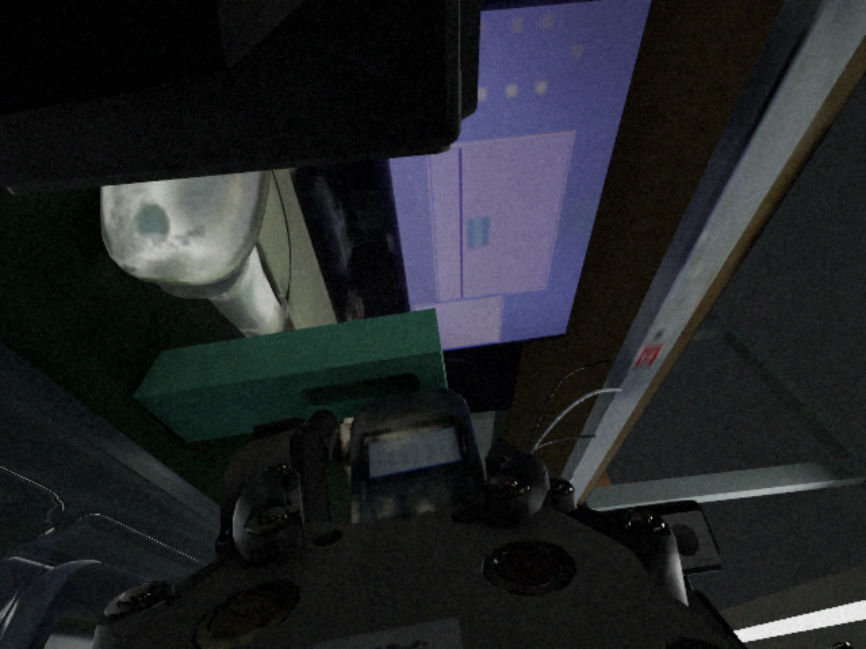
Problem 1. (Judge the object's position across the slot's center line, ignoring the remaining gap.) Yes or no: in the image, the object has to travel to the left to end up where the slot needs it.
Yes

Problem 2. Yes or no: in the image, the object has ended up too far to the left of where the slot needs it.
No

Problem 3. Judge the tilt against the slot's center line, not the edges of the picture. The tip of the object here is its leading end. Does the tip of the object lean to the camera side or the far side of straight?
It leans to the camera side, by 7.6°.

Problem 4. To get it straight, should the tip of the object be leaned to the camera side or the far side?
Lean it 7.6° to the far side.

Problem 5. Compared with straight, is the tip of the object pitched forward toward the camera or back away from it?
The tip is pitched forward toward the camera.

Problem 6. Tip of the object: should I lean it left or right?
Right.

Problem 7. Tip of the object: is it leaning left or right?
Left.
